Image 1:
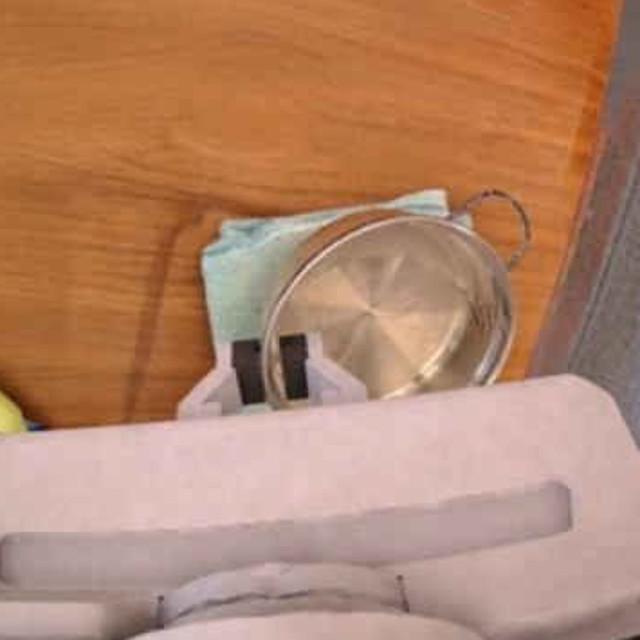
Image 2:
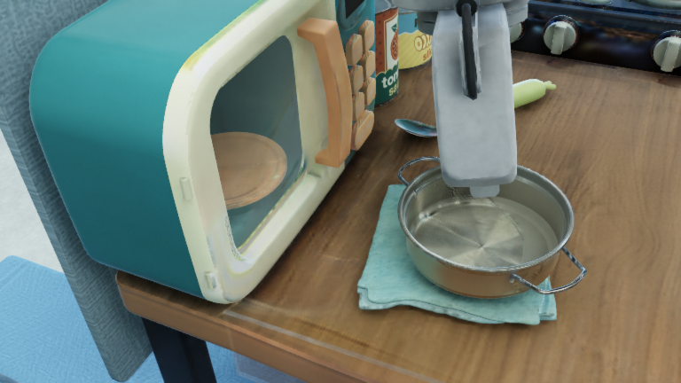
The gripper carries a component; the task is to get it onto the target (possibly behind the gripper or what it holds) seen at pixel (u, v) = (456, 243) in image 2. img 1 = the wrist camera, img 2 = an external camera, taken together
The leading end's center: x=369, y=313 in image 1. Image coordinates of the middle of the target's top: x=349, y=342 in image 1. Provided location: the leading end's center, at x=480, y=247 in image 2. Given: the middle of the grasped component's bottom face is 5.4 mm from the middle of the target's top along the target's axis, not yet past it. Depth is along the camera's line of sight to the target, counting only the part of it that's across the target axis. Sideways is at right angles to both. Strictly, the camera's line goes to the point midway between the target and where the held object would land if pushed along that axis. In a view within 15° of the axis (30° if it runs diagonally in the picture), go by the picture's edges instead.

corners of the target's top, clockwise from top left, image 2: x=386, y=181, x=544, y=197, x=547, y=324, x=354, y=297
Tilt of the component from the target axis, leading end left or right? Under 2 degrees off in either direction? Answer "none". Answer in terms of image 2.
none
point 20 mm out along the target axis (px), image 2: x=458, y=219
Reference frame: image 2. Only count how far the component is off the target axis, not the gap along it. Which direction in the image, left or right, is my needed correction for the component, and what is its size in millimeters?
Left, 15 mm
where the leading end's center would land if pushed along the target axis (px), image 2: x=480, y=253
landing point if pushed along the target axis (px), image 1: x=364, y=307
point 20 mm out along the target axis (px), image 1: x=366, y=365
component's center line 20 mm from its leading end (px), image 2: x=483, y=222
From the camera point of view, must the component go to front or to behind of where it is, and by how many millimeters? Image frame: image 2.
To behind, 7 mm
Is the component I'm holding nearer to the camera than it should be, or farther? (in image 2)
It's nearer than it should be.
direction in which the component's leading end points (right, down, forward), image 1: [-0.25, -0.46, 0.85]
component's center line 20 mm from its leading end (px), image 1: x=387, y=336
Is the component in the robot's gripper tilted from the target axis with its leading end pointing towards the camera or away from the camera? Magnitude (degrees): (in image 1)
1.0 degrees towards
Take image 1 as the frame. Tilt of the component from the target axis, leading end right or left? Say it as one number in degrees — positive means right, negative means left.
1.0
